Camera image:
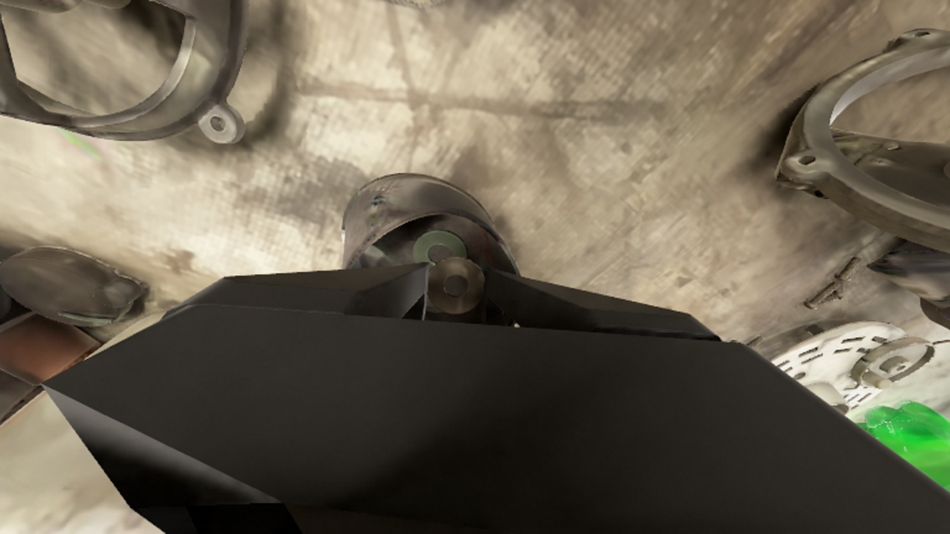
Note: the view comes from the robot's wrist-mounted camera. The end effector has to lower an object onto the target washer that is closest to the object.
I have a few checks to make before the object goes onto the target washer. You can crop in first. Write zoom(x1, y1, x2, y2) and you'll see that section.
zoom(370, 190, 530, 350)
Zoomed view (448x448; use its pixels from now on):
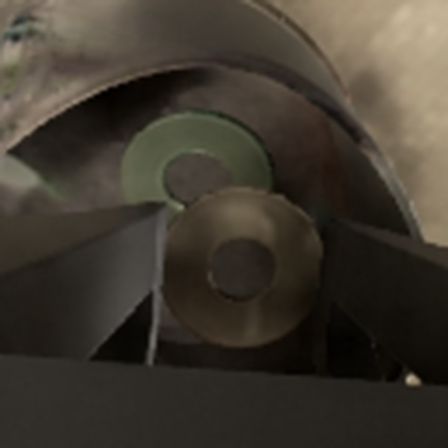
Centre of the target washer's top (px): [198, 182]
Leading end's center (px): [241, 266]
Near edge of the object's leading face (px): [245, 185]
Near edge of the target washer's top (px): [199, 112]
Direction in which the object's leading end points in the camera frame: [-0.08, -0.24, 0.97]
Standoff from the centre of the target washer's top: 26.6 mm
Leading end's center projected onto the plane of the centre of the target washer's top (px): [240, 171]
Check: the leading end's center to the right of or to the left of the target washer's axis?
Right
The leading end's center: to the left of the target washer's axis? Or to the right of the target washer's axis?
Right
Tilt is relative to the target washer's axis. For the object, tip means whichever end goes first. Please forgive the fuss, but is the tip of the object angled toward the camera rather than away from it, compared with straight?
No
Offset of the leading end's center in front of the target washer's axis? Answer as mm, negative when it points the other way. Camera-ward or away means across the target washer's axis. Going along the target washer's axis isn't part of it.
+2.5
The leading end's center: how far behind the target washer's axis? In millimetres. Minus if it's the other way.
-2.5
